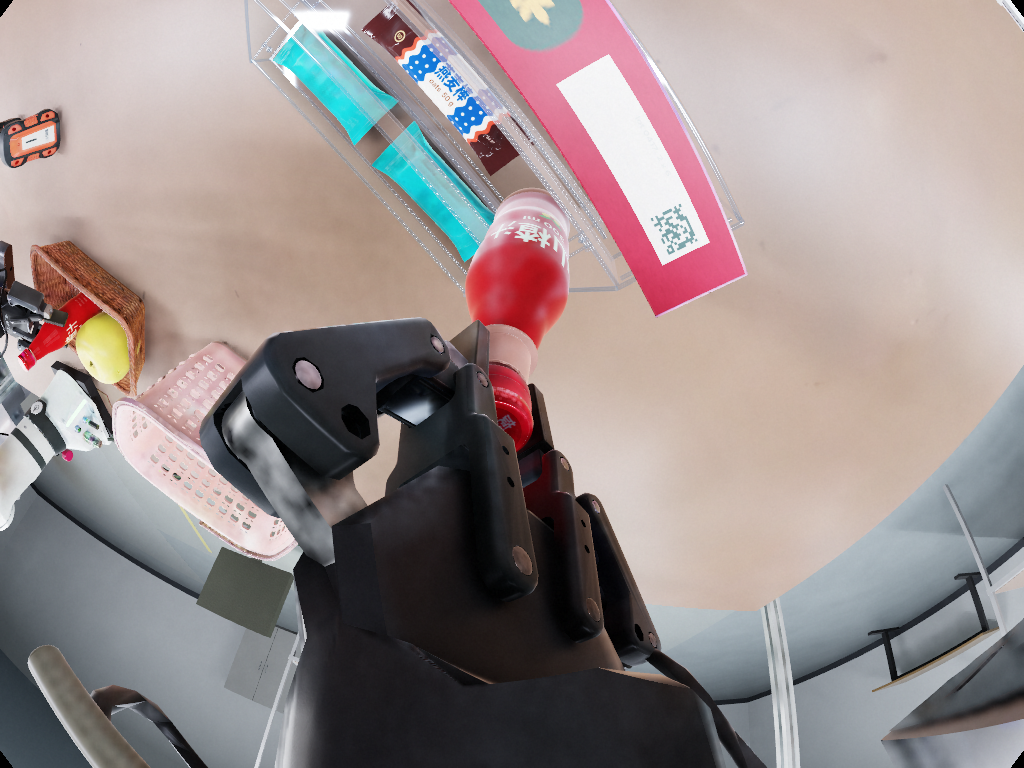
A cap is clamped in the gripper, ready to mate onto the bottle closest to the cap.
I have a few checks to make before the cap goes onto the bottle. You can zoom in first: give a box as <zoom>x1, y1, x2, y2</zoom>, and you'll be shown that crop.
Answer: <zoom>430, 310, 570, 450</zoom>
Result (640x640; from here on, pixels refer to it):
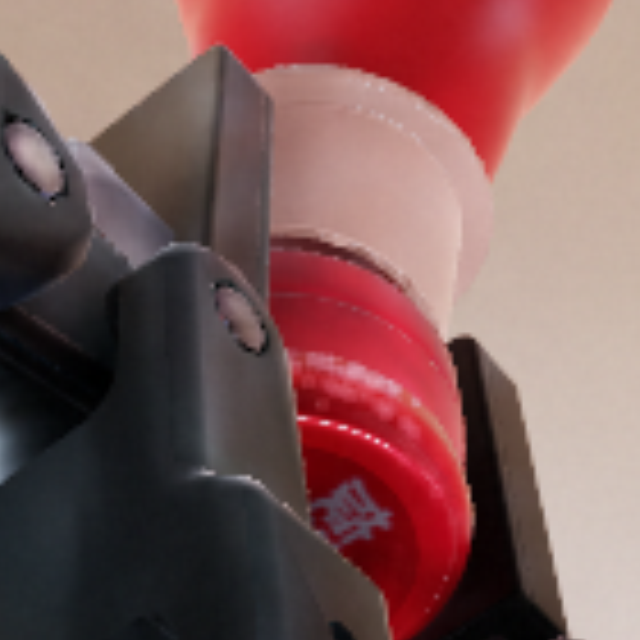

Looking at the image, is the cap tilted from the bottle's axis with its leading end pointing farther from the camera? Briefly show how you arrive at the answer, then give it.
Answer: Leading end at (276, 400)
10 mm back along its center line: (276, 478)
If it were straight, that would be at (255, 489)
The difference has a component of 14.0 px closer to the camera
At about 9.52 px/mm, that's 14.0 / 9.52 = 1.5 mm
Its tail end leans asin(1.5 / 10) = 9° that way, so its leading end points farther from the camera
=> Yes

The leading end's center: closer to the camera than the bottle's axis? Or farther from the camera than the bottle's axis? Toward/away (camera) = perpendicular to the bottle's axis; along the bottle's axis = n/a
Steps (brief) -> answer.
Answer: Leading end at (276, 400), bottle at (293, 346)
Gap along the axis ≈ 3.7 mm
Pushed straight on, it lands at (284, 369)
Its miss has a component of 24.3 px farther from the camera
Scale that way ≈ 9.5 px/mm
Offset = 24.3 / 9.5 = 2.6 mm
=> Farther

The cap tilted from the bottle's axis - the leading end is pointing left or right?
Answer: Left

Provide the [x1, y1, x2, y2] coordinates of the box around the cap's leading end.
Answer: [96, 244, 456, 541]

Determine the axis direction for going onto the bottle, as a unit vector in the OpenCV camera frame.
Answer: [0.12, -0.64, 0.76]

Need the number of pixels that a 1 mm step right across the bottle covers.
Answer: 12.8

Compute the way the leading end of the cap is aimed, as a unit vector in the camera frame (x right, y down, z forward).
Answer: [-0.03, -0.55, 0.84]
